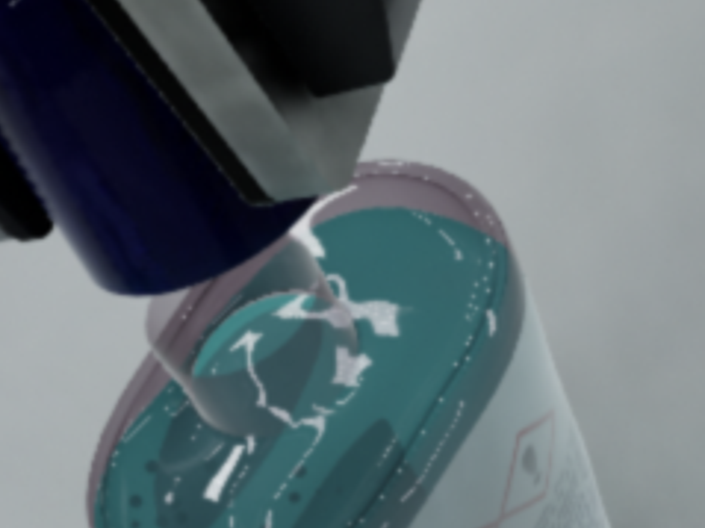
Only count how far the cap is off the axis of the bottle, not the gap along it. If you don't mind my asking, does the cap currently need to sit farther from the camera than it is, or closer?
closer

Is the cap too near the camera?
No

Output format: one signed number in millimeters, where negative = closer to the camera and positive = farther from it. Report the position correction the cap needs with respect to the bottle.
-6.0

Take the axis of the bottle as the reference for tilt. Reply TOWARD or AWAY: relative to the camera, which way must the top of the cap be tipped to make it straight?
TOWARD

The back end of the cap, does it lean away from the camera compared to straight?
Yes

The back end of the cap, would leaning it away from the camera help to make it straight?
No
